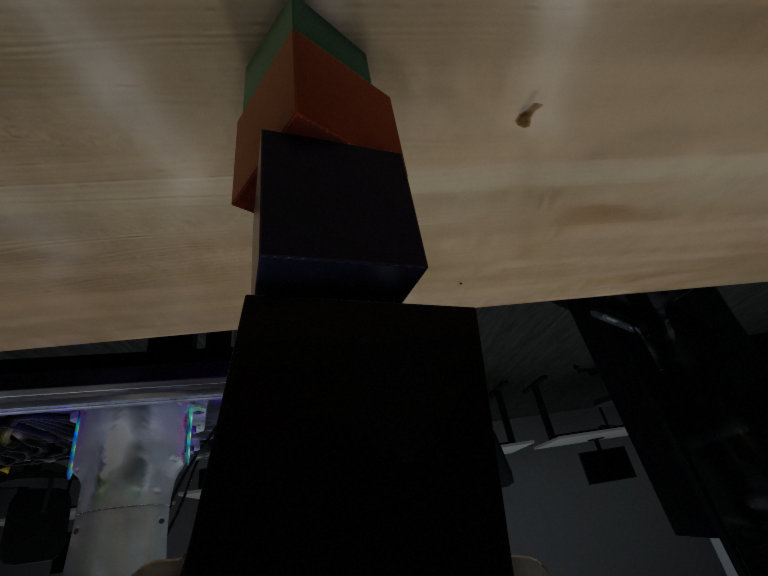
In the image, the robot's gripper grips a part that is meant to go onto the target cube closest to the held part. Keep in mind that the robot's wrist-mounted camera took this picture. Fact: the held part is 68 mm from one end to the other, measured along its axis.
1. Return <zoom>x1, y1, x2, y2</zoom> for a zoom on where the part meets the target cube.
<zoom>120, 136, 560, 576</zoom>
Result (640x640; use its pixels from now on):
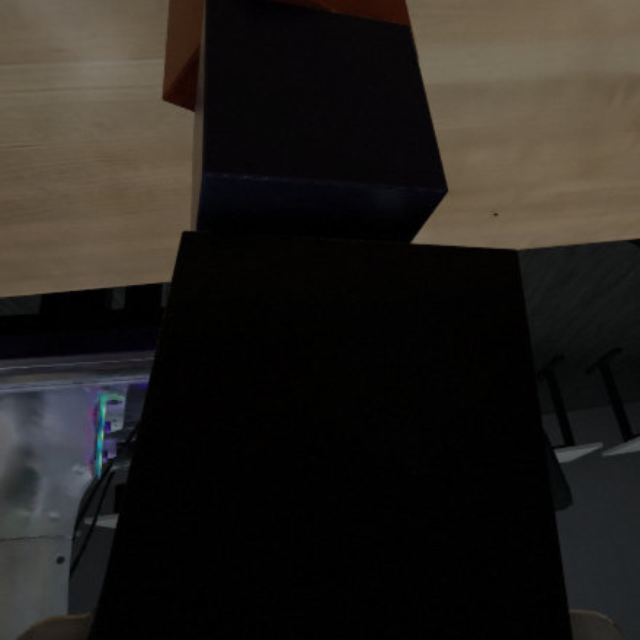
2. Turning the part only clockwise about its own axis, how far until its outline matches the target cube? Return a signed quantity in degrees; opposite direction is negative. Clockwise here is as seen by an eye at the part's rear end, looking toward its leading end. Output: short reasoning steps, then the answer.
Across its leading end, its midline runs from (205, 301) to (477, 314)
Matched to the target cube, that would run from (204, 289) to (468, 324)
So it's rolled about 12° counterclockwise
Final answer: 12
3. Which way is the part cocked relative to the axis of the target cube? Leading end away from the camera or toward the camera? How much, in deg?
Away, 3°
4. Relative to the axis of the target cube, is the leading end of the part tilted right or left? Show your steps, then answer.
Leading end at (344, 308)
50 mm back along its center line: (336, 543)
If it were straight, that would be at (370, 541)
The difference has a component of 34.1 px left
At about 5.09 px/mm, that's 34.1 / 5.09 = 6.7 mm
Its rear end leans asin(6.7 / 50) = 8° that way, so its leading end points right
Final answer: Right
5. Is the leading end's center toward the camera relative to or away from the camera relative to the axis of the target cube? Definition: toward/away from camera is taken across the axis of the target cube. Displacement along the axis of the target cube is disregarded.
Away
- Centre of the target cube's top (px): (307, 245)
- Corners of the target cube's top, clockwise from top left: (200, 172), (452, 191), (376, 291), (187, 290)
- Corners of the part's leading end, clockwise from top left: (181, 228), (518, 248), (449, 359), (221, 350)
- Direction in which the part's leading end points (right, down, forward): [0.00, -0.84, 0.54]
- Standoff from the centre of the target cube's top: 10.0 mm
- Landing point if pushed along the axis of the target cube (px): (340, 271)
